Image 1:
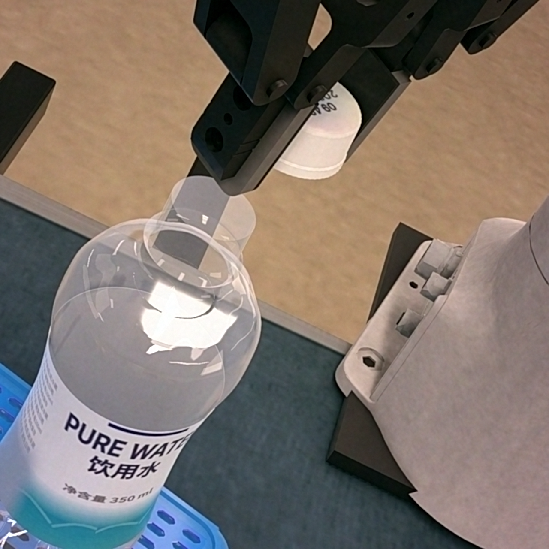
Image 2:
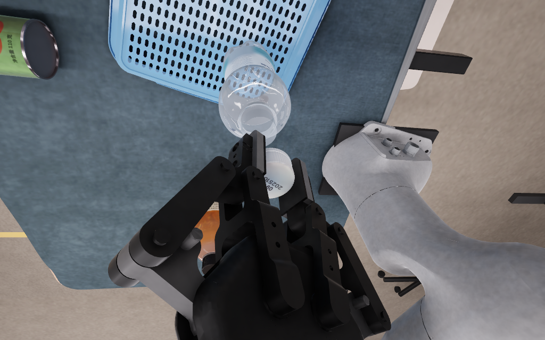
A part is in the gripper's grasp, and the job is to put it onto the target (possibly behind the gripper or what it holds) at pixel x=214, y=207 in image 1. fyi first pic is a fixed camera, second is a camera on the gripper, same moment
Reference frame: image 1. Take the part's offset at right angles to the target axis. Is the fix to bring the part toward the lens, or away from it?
Toward the lens, 5.0 mm.

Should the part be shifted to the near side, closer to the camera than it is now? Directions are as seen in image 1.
Yes

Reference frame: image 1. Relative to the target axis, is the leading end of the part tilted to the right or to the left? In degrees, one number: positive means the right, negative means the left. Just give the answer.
1

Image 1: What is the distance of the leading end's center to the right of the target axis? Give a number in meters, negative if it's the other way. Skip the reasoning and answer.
0.0098

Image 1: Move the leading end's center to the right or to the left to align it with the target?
left
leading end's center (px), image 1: [290, 140]
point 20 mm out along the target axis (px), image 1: [240, 155]
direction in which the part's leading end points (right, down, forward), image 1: [-0.37, 0.69, 0.62]
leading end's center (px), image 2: [268, 167]
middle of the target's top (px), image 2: [259, 132]
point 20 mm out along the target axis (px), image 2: [262, 147]
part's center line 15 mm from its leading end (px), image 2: [271, 181]
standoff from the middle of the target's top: 0.0282 m
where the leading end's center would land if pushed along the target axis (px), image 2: [264, 144]
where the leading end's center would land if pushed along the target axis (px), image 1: [250, 214]

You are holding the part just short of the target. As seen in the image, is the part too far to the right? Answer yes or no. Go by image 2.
Yes

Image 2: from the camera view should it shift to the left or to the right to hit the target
to the left
